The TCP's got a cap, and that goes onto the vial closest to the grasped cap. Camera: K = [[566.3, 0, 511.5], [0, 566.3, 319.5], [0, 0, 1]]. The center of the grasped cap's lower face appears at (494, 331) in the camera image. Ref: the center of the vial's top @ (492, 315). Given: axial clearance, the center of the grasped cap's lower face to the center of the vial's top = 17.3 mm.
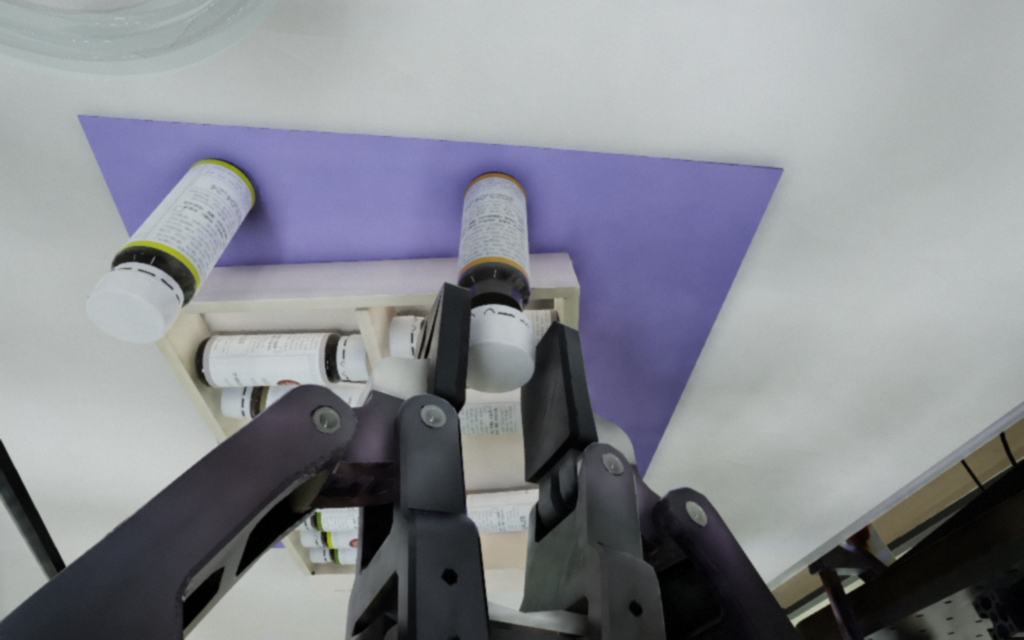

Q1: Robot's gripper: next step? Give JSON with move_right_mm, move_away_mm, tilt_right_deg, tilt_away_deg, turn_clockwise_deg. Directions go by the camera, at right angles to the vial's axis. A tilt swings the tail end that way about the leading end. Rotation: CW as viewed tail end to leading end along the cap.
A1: {"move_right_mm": -0.7, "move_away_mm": 9.7, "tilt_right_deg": 1, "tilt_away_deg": -3, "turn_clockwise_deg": 0}
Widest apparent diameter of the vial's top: 59 px
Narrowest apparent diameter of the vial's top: 44 px
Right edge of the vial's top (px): (522, 315)
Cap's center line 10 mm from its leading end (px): (494, 358)
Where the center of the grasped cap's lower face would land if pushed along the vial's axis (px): (495, 290)
